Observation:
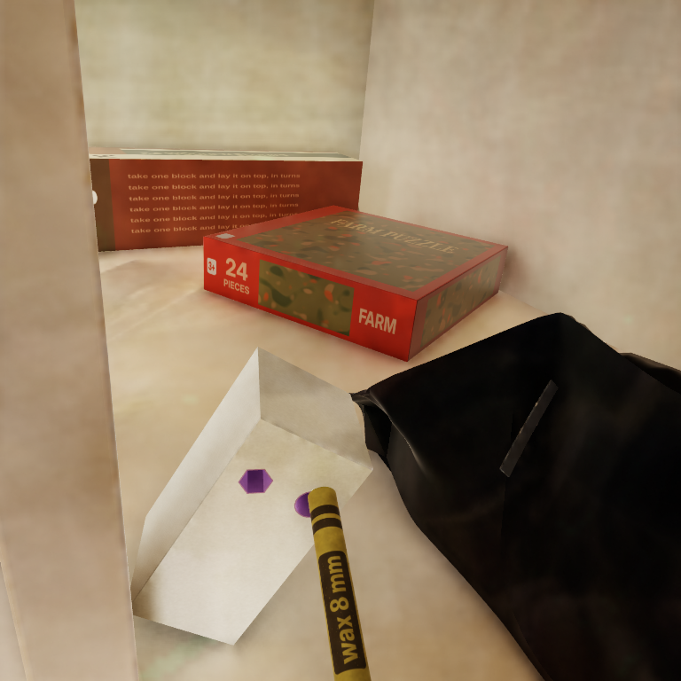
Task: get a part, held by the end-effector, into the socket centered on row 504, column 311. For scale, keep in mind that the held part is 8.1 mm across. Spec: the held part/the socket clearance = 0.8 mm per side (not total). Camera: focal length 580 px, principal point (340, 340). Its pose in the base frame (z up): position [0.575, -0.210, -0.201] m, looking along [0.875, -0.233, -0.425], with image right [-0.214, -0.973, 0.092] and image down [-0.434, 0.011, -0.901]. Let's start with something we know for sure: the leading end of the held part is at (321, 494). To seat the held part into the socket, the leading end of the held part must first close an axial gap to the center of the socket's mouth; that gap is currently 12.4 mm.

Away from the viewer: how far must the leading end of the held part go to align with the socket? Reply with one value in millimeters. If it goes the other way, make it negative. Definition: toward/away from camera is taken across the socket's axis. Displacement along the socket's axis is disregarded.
14

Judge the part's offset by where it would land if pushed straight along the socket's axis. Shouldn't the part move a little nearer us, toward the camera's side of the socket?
No

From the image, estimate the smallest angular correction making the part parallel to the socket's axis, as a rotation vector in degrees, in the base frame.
[1, 15, -3]

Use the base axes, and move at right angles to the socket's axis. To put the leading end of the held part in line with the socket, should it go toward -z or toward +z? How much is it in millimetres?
-z, 15 mm

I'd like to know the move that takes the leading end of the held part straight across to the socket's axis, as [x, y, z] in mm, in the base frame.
[0.1, 0.7, -14.6]

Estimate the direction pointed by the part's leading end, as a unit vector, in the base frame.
[0.97, -0.02, 0.26]

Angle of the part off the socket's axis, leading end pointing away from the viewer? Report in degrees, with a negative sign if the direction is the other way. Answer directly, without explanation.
-15

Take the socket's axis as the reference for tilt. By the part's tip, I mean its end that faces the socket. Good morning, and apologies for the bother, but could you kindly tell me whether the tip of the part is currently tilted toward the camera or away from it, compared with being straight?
Toward

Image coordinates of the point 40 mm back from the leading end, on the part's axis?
(345, 640)

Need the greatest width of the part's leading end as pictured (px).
29 px

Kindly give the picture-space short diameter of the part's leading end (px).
16 px

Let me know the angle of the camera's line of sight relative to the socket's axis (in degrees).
42 deg

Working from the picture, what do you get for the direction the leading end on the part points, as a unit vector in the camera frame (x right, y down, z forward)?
[-0.17, -0.65, 0.74]

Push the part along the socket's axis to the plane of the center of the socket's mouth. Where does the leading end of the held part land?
(316, 466)

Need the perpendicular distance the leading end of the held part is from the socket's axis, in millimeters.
15 mm
